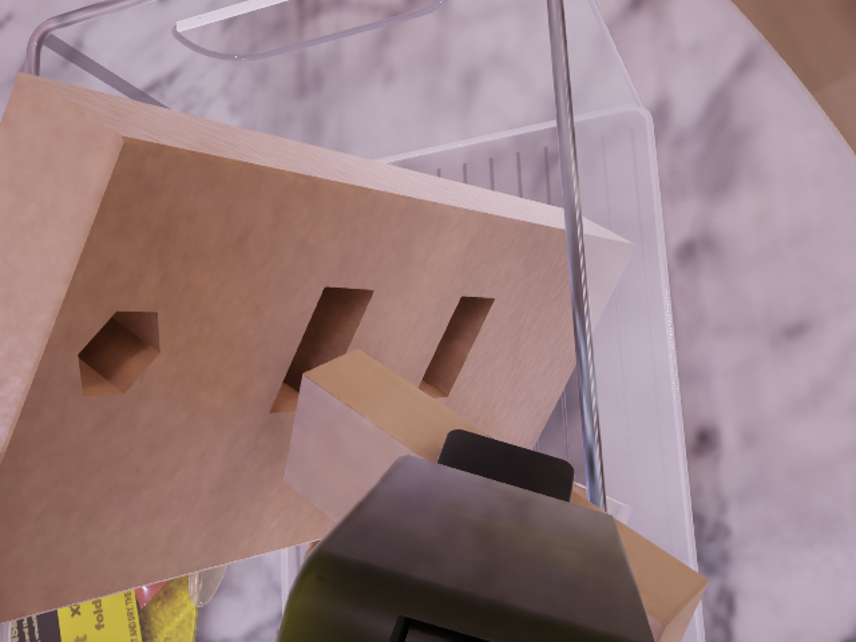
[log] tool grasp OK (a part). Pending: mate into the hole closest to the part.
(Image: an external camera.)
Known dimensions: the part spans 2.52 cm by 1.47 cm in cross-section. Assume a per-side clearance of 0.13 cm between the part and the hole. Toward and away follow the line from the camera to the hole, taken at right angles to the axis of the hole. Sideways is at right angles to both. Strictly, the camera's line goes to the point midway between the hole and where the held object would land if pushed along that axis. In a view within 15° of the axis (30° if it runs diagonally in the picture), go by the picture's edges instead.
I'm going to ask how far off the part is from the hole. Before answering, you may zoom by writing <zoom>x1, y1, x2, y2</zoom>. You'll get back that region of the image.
<zoom>50, 210, 460, 620</zoom>
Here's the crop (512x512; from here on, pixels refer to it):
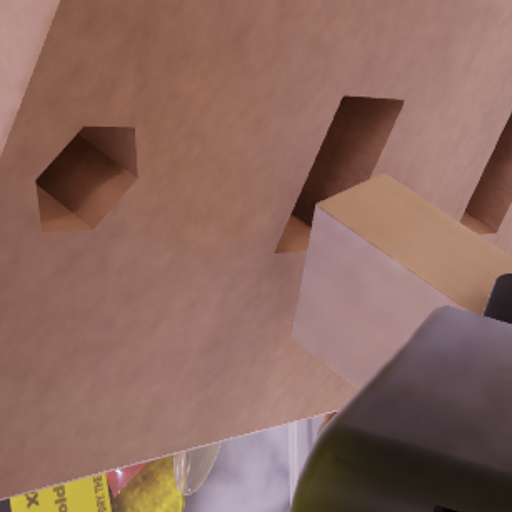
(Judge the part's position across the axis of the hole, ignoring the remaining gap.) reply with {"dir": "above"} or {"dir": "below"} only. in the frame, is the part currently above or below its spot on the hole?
{"dir": "below"}
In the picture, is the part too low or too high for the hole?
It's too low in the picture.
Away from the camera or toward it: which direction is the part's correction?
Away from the camera.
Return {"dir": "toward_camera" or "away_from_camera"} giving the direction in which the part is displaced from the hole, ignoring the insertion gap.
{"dir": "toward_camera"}
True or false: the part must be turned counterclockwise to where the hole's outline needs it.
False
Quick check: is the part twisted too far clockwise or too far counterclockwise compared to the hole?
counterclockwise
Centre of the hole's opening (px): (340, 175)
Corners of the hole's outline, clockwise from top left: (343, 95), (405, 99), (338, 247), (273, 253)
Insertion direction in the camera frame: [-0.76, -0.47, 0.45]
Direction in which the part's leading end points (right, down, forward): [-0.75, -0.47, 0.46]
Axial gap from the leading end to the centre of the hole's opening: 12.1 mm
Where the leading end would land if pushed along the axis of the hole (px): (280, 215)
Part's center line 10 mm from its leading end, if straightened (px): (385, 290)
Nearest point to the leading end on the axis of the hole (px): (396, 212)
